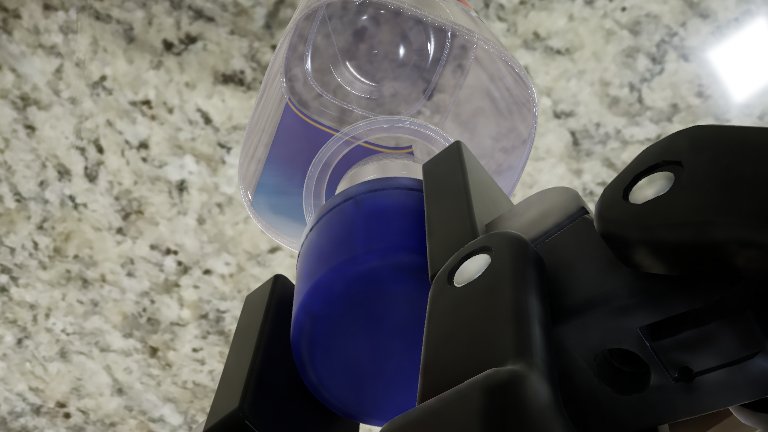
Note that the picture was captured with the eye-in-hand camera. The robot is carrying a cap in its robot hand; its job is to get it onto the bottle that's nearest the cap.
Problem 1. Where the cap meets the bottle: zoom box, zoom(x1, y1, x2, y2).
zoom(250, 140, 530, 420)
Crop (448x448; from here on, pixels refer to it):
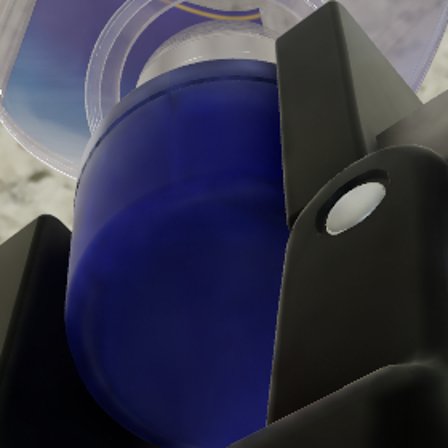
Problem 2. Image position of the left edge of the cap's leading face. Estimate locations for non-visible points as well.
(77, 209)
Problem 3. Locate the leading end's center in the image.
(230, 196)
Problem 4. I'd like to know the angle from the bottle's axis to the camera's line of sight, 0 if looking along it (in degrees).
24°
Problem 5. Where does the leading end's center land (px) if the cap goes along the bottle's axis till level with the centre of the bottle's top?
(228, 166)
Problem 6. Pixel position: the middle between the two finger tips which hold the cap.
(236, 197)
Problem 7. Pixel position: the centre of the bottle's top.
(232, 164)
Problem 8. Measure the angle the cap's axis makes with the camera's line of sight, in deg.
31°
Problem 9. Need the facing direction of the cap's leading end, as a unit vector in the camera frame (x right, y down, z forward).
[-0.03, -0.47, 0.88]
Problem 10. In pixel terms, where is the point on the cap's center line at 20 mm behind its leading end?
(239, 317)
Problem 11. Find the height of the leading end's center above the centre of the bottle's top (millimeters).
7 mm
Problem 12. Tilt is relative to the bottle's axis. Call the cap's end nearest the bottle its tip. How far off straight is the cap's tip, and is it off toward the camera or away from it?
6°, toward the camera
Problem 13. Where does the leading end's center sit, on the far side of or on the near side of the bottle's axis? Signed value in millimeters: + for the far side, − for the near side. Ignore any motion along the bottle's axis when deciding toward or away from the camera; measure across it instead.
0
